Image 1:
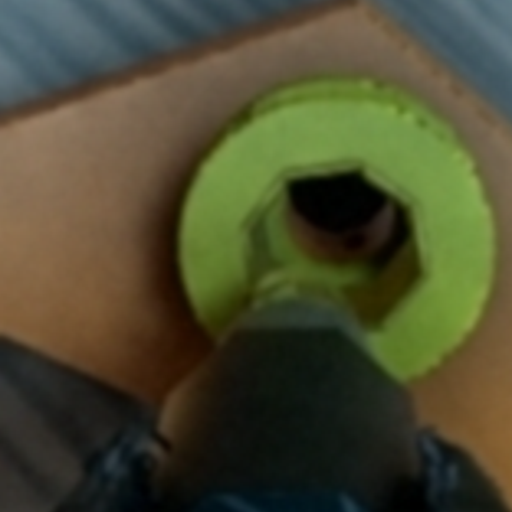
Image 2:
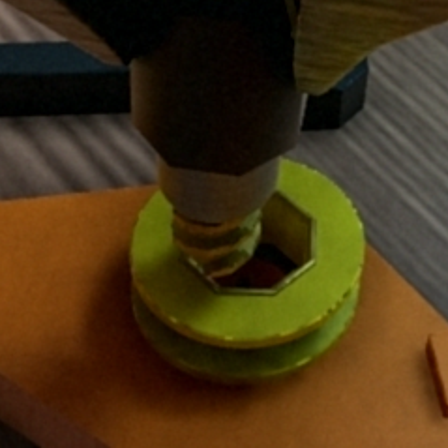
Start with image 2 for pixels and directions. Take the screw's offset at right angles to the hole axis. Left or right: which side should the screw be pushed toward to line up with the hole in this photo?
right

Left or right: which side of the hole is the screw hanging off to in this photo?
left

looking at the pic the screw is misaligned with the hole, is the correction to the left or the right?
to the right

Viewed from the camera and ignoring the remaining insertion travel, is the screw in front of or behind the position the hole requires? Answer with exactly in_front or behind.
in_front

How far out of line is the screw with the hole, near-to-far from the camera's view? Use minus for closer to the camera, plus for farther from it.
-4.5 mm

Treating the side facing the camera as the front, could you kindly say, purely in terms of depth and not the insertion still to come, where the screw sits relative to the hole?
In front of it
